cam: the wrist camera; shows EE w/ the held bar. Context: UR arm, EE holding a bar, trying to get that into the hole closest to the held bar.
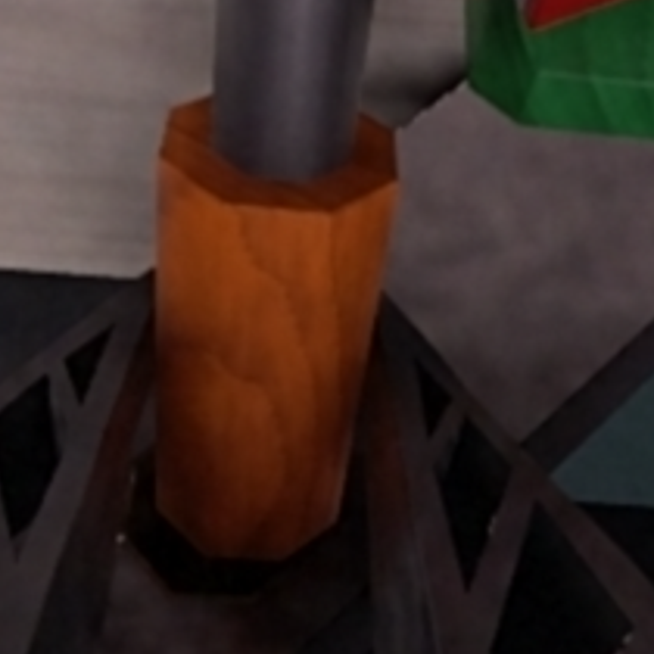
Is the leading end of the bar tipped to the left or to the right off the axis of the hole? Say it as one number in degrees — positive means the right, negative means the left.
-10
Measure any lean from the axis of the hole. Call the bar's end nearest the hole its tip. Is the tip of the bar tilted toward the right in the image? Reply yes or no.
no
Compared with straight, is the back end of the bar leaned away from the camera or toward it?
Away from the camera
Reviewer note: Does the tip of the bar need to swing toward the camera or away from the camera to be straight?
The tip needs to swing 18° away from the camera.
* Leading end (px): (249, 487)
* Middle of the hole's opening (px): (221, 504)
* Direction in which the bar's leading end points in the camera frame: [-0.12, 0.76, 0.64]
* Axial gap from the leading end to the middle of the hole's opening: 0.004 m
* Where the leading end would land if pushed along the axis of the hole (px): (251, 501)
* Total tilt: 20°
